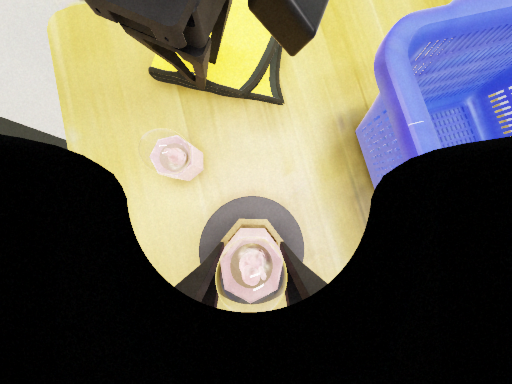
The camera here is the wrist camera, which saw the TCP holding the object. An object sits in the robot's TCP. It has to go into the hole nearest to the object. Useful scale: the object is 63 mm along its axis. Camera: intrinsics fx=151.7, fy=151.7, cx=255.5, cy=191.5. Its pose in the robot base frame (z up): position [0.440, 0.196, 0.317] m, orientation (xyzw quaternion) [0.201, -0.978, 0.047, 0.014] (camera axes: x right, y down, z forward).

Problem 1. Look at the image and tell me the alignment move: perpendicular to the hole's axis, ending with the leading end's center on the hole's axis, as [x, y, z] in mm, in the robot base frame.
[-0.3, -1.1, 0.0]
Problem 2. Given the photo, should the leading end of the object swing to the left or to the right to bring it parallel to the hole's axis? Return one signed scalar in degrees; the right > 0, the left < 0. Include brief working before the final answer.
Leading end at (252, 254)
50 mm back along its center line: (252, 276)
If it were straight, that would be at (253, 282)
The difference has a component of 1.1 px to the left
At about 1.76 px/mm, that's 1.1 / 1.76 = 0.6 mm
Its back end leans asin(0.6 / 50) = 1° that way, so its leading end points to the right
=> -1
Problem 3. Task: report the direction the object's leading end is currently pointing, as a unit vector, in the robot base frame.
[-0.04, 0.05, -1.00]
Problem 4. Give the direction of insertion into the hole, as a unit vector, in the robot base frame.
[0.00, 0.00, -1.00]
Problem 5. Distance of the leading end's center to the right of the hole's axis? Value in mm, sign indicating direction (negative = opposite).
-0.8
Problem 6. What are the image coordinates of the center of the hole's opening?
(252, 248)
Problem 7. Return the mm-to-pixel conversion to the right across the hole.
1.0
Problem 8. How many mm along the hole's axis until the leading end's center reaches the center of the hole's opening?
Can't tell exactly at this size: probably 1 to 18 mm. A closer look would settle it.
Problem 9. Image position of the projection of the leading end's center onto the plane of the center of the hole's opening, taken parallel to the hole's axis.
(251, 249)
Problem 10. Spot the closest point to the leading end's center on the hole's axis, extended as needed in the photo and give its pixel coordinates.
(252, 253)
